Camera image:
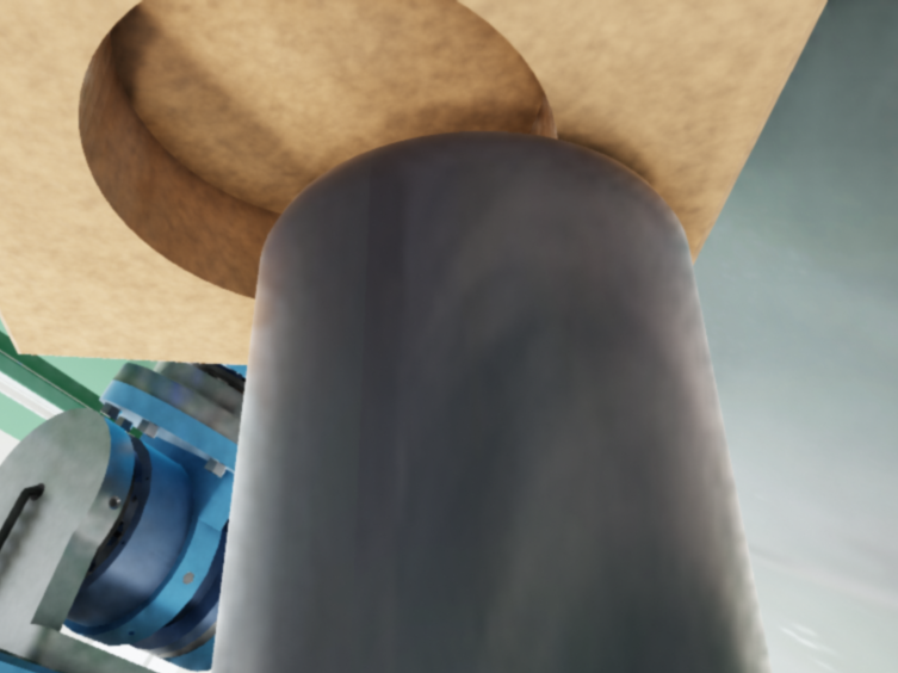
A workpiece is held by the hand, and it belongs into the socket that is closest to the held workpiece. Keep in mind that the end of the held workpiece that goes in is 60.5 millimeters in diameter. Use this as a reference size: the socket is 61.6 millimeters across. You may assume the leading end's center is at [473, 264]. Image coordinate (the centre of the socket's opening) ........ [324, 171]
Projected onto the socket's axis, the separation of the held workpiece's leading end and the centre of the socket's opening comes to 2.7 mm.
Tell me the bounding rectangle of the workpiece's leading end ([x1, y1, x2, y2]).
[270, 122, 677, 360]
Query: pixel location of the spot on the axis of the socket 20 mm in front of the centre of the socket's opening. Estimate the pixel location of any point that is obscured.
[312, 290]
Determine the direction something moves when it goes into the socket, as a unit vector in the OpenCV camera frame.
[-0.01, -0.82, 0.57]
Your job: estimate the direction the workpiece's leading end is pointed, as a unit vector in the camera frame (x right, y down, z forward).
[-0.02, -0.87, 0.50]
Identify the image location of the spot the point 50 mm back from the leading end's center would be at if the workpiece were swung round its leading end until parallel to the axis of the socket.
[483, 603]
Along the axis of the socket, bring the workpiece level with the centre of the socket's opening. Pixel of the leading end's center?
[472, 250]
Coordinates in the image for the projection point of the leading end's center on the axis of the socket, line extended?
[323, 186]
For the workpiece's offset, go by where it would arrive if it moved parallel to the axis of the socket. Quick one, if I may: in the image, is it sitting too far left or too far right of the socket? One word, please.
right
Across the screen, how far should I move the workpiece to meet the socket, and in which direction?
20.9 mm to the left
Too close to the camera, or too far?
Too far.
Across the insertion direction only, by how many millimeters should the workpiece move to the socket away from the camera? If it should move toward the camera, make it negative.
-14.8 mm
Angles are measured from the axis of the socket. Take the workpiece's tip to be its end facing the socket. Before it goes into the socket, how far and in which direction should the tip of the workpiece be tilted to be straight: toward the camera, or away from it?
5.0° away from the camera
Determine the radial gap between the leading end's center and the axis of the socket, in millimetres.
25.6 mm
